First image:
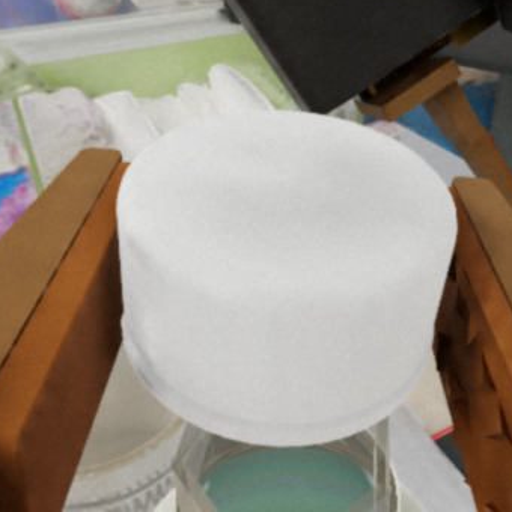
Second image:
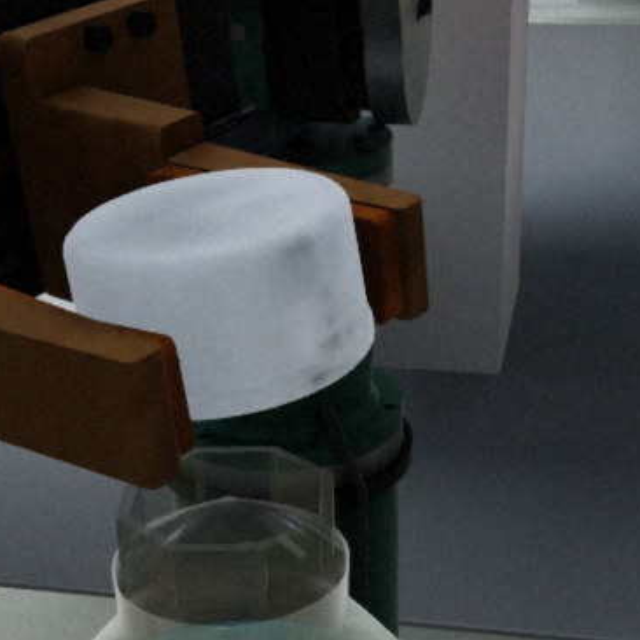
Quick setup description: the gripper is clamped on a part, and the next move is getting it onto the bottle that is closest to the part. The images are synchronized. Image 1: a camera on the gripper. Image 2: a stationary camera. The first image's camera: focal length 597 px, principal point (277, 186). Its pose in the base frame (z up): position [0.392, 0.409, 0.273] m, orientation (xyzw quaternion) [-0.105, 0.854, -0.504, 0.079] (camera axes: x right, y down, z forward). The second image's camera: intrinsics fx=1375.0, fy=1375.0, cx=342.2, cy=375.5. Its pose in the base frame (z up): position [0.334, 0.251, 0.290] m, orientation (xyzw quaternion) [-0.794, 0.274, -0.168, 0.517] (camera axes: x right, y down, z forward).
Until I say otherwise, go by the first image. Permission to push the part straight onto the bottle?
Not yet. Swing the part's rear end 5° to the left and 5° away from the viewer, pivoting on its bottom. Shift the part 1.6 mm toward the viewer. Then push it straight on.
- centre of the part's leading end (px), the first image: (277, 312)
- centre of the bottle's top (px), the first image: (284, 440)
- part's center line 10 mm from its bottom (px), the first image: (284, 234)
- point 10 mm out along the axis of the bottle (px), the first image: (281, 375)
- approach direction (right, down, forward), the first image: [0.03, 0.88, 0.48]
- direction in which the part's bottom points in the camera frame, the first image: [-0.07, 0.83, 0.55]
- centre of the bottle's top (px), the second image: (227, 494)
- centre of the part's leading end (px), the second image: (232, 354)
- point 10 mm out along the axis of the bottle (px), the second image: (223, 413)
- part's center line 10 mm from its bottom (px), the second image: (215, 266)
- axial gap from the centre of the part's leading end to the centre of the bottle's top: 17.2 mm
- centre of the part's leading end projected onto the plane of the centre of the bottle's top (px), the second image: (240, 497)
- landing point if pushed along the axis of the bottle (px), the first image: (281, 428)
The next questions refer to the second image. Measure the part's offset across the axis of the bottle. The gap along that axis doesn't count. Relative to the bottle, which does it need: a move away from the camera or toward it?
away
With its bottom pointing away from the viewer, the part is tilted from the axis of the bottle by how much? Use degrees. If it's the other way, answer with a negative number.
+1
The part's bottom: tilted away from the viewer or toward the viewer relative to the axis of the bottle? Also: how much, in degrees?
away, 1°
